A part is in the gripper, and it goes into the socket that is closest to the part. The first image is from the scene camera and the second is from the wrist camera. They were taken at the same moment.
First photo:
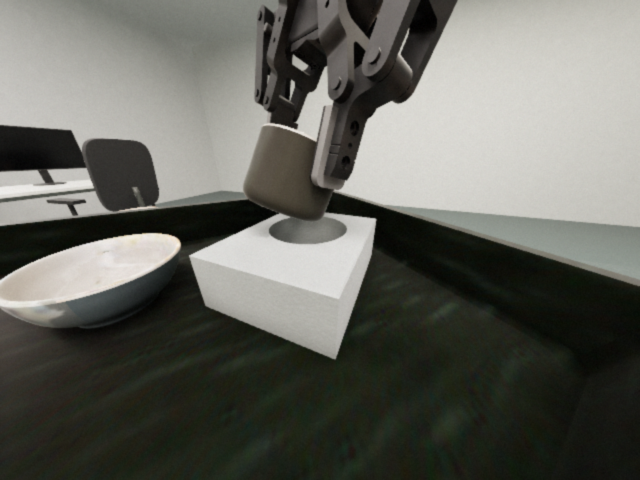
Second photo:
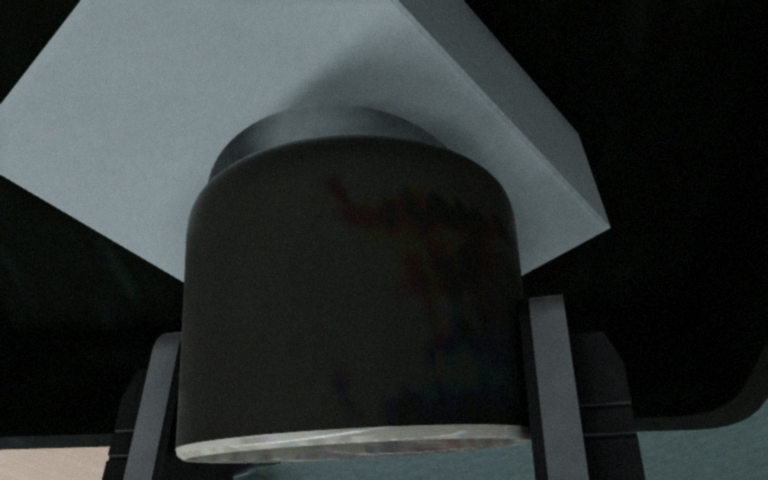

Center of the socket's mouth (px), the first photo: [308, 227]
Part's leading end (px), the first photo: [282, 210]
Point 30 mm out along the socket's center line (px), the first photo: [307, 186]
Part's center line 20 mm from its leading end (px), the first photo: [291, 182]
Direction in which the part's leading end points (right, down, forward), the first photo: [-0.36, 0.92, 0.17]
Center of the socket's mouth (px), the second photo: [341, 217]
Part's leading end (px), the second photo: [352, 199]
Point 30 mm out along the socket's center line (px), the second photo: [332, 327]
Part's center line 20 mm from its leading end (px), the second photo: [356, 304]
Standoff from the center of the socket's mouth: 14.3 mm
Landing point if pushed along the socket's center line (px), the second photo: [355, 151]
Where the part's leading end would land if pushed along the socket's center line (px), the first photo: [283, 229]
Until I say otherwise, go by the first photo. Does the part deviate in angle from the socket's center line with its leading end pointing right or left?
Left
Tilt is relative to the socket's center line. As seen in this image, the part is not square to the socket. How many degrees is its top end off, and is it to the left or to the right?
23 degrees, to the right
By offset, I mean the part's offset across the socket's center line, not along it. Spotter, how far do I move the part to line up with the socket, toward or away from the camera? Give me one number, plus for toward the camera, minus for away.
-1.7 mm
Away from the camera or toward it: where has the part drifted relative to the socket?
Toward it
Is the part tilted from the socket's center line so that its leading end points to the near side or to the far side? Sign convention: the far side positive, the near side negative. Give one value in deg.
-11
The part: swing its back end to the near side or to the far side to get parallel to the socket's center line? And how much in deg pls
Near side, 11 degrees
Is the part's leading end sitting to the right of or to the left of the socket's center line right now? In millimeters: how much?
Left, 18.2 mm
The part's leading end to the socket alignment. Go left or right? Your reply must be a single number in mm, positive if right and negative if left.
18.2
